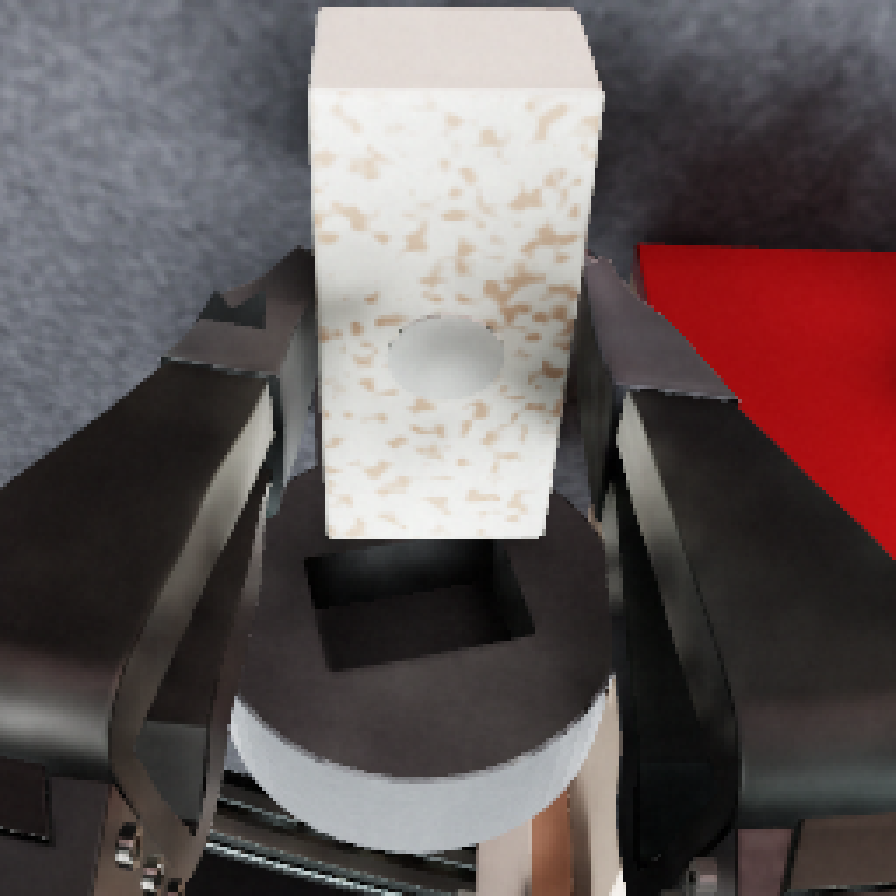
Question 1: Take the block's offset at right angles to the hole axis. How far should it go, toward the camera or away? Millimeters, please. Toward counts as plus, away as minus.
+2.8 mm
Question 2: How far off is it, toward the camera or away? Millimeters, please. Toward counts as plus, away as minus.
-2.8 mm
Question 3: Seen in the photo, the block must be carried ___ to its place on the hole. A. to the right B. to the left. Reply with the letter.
B
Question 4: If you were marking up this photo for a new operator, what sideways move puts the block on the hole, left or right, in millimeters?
Left, 1.7 mm
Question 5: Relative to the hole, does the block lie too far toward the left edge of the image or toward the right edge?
It lies too far toward the right edge.
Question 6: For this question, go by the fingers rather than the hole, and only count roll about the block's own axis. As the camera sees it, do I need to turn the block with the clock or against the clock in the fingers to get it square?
with
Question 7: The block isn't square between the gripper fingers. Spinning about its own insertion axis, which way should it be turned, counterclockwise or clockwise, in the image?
clockwise
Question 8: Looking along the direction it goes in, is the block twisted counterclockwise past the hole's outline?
No.
